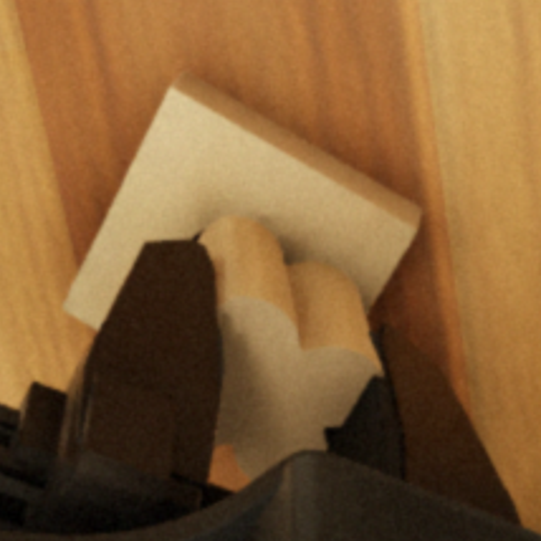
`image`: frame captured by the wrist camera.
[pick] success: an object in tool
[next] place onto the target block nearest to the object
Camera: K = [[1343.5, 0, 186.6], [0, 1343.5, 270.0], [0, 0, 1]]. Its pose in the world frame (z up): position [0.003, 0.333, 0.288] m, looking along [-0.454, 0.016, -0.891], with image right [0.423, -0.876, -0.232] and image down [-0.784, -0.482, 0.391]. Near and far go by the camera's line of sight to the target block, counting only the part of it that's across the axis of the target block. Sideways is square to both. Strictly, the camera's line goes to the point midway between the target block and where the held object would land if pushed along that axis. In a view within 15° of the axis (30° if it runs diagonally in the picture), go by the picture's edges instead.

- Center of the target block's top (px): (231, 273)
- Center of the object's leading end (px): (252, 308)
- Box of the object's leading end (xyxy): [135, 201, 371, 407]
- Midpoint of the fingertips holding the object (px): (260, 345)
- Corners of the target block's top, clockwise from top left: (169, 86), (425, 226), (288, 444), (55, 315)
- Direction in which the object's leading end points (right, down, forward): [-0.03, -0.44, 0.90]
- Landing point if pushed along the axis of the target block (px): (259, 293)

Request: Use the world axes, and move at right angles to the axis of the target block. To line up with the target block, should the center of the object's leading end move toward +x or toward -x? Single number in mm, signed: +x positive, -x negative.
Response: 0.7

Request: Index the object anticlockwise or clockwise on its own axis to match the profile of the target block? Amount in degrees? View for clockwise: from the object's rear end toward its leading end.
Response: 7° anticlockwise

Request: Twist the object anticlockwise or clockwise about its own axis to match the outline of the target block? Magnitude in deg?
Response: 7° anticlockwise

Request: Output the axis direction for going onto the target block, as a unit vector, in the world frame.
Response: [0.00, 0.00, -1.00]

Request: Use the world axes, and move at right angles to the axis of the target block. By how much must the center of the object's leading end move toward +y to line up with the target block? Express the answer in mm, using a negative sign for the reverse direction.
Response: 5.3

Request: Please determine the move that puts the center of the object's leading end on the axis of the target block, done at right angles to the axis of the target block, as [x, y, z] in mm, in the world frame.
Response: [0.7, 5.3, 0.0]

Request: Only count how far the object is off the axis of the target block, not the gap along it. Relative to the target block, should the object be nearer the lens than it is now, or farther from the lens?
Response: Nearer

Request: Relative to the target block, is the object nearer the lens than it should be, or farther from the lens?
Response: Farther

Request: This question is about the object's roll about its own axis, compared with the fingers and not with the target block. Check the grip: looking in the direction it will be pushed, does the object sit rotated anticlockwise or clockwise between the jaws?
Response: It sits rotated clockwise between the jaws.

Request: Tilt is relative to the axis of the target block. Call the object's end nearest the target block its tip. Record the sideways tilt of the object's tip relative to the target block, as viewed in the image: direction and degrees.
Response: Left, 15°

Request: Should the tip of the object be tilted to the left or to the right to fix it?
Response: The tip should be tilted to the right.
